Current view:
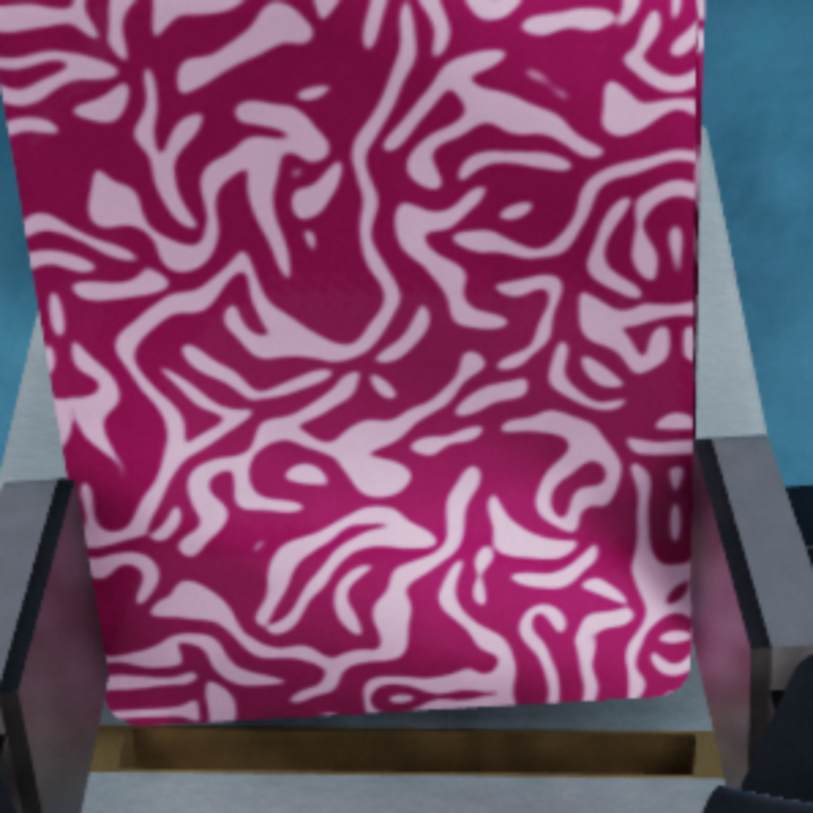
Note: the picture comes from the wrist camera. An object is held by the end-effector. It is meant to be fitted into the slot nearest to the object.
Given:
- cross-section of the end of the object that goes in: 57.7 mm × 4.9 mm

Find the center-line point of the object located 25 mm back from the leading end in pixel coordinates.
(386, 482)
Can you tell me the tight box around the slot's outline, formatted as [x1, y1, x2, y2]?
[117, 729, 694, 774]
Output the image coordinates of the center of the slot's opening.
(408, 751)
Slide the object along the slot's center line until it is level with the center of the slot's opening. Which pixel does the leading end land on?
(401, 750)
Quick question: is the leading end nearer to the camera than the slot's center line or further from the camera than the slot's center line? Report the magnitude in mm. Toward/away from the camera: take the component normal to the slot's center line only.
0.1 mm further
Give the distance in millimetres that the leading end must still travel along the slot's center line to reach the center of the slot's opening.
7.1 mm
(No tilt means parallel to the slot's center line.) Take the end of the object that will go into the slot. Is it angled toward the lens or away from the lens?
Toward the lens
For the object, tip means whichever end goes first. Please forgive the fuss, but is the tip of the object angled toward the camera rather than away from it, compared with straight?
Yes
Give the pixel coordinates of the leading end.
(401, 702)
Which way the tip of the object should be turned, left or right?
It should be turned to the left.
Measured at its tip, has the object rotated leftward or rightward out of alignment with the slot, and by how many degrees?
Rightward, 4°
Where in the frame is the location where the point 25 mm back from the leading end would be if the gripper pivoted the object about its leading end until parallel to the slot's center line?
(403, 512)
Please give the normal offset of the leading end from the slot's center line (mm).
0.8
